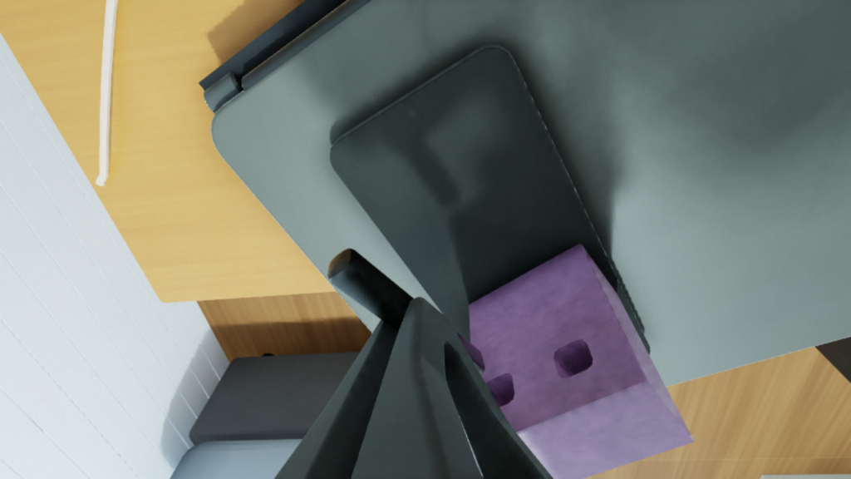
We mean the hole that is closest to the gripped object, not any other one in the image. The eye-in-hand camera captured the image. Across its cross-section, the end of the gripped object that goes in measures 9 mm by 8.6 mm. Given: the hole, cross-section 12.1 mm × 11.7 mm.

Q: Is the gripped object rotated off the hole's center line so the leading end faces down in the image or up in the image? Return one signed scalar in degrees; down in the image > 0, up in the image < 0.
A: -5
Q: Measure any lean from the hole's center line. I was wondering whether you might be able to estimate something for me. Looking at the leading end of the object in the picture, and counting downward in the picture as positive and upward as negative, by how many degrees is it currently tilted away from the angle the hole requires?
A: -5°
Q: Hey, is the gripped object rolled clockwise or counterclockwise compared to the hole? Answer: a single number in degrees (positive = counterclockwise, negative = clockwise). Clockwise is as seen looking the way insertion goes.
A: 4
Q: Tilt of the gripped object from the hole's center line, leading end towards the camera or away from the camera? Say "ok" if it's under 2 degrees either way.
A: away
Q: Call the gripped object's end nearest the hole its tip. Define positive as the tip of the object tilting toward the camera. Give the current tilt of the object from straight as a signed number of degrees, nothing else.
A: -10
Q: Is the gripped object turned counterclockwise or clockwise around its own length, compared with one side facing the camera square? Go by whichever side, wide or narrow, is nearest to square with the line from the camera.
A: clockwise
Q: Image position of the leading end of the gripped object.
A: (473, 366)
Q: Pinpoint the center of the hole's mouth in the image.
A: (498, 391)
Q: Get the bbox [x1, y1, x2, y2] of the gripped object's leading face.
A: [462, 351, 486, 381]
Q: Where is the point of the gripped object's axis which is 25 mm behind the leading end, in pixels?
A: (426, 330)
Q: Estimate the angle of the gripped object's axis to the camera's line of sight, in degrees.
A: 42
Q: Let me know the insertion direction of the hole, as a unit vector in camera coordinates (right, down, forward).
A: [0.63, 0.68, 0.37]
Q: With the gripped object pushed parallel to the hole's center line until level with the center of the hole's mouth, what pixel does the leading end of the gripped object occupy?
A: (498, 390)
